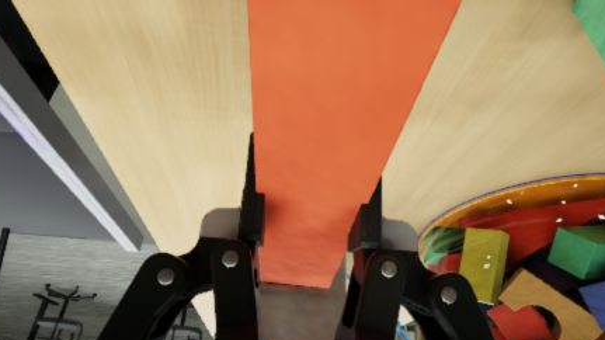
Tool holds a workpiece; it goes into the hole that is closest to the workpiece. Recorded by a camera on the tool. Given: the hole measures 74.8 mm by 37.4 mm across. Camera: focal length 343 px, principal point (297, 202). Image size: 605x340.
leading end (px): (300, 223)
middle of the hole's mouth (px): (299, 228)
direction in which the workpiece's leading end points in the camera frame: [-0.08, 0.54, 0.84]
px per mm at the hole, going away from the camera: 1.4
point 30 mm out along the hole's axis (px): (303, 205)
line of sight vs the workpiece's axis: 30°
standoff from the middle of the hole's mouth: 19.1 mm
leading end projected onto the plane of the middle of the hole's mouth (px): (298, 236)
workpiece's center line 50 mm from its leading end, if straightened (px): (308, 175)
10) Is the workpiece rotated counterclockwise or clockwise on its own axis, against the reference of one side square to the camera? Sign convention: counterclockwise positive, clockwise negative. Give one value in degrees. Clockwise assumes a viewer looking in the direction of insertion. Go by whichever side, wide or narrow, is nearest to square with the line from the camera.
4
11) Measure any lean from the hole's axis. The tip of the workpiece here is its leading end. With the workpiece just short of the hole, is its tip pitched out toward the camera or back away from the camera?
Out toward the camera
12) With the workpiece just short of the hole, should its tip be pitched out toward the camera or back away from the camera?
Back away from the camera
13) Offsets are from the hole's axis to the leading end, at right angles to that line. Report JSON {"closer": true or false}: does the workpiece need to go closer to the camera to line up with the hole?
{"closer": false}
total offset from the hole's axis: 6.0 mm
